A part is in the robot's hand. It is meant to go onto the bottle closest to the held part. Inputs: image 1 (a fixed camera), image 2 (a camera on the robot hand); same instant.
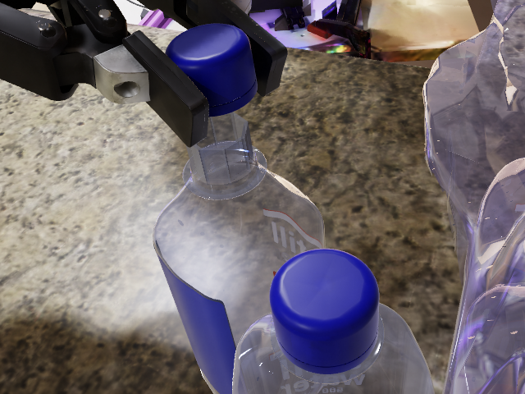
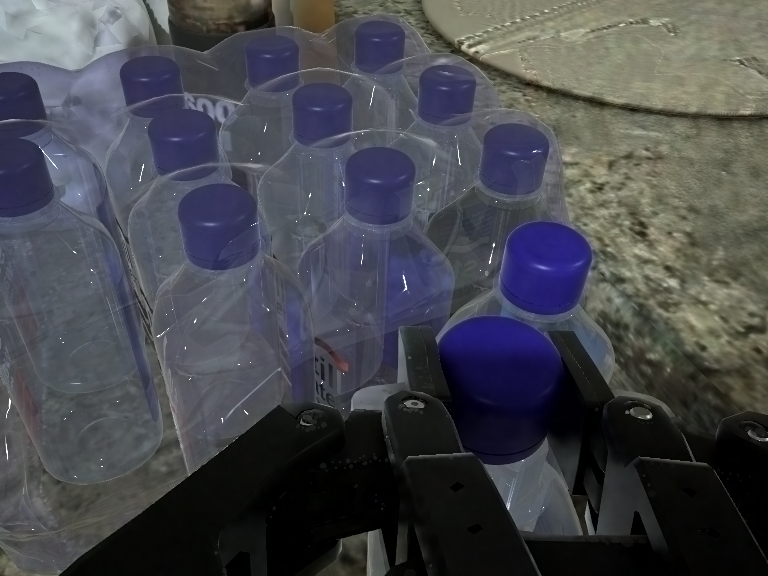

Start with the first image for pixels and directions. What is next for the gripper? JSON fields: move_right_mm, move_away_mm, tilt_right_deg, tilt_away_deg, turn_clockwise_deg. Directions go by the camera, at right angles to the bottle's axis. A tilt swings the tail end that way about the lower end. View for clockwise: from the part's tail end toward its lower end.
{"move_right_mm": -3.2, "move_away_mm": -6.3, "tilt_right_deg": 1, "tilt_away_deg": -1, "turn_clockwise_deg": 0}
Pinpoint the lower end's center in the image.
(217, 92)
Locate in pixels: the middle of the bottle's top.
(216, 130)
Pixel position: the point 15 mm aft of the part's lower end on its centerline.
(208, 55)
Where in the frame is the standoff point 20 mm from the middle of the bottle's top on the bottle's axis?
(205, 83)
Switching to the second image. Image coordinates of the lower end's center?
(486, 412)
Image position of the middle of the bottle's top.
(502, 430)
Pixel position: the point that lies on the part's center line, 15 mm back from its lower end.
(497, 371)
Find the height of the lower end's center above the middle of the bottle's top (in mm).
11
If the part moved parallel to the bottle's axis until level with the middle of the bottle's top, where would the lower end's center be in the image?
(480, 442)
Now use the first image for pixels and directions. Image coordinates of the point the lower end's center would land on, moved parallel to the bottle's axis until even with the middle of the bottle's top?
(222, 118)
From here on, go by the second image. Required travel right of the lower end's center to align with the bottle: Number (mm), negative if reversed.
+5
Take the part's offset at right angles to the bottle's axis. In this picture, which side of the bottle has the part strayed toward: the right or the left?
It has strayed toward the left.
